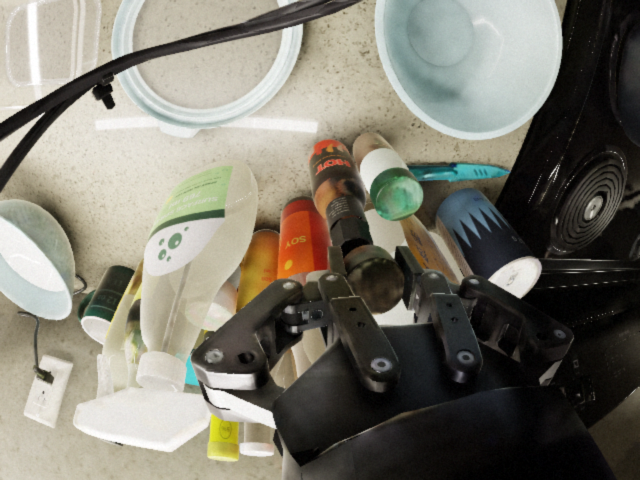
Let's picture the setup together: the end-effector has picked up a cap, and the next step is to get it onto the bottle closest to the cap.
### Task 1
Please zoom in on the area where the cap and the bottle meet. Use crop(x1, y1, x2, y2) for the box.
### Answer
crop(310, 190, 450, 330)
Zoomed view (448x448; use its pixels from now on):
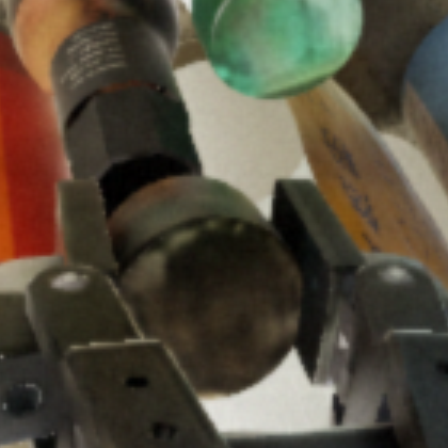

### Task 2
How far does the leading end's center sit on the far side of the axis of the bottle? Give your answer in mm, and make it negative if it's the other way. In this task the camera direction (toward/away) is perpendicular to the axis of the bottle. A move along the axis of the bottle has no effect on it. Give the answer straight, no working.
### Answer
-5.8

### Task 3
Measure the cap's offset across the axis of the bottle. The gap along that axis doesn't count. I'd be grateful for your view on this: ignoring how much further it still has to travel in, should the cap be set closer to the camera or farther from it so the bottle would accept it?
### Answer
farther

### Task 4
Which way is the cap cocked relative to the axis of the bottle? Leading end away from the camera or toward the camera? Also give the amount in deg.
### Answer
Away, 25°

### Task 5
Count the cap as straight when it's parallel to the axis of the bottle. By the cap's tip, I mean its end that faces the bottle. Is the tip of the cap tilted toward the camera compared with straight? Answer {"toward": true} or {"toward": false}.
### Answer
{"toward": false}

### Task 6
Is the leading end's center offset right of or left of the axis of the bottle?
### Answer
Right

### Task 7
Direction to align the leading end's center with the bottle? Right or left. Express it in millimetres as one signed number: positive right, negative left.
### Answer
-4.5

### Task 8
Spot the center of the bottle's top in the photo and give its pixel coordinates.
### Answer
x=144, y=198

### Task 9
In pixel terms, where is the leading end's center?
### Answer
x=184, y=261

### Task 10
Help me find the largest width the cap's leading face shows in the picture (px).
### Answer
179 px

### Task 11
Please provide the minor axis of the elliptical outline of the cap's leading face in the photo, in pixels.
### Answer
163 px

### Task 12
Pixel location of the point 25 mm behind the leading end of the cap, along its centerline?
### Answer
x=210, y=316

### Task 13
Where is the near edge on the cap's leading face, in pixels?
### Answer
x=160, y=178

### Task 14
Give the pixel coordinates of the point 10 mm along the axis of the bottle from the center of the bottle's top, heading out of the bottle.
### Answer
x=153, y=231

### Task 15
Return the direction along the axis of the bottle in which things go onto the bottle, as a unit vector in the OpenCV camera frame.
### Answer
[-0.09, -0.64, 0.76]

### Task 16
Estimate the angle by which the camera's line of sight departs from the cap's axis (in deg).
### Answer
24°

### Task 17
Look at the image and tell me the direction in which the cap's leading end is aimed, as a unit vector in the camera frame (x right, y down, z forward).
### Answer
[-0.01, -0.26, 0.96]

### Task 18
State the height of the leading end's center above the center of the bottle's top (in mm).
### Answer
25.1 mm

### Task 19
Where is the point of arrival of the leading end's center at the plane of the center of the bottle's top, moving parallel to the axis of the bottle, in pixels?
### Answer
x=160, y=173

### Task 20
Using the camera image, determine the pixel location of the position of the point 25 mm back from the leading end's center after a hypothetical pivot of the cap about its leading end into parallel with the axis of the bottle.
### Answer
x=213, y=366
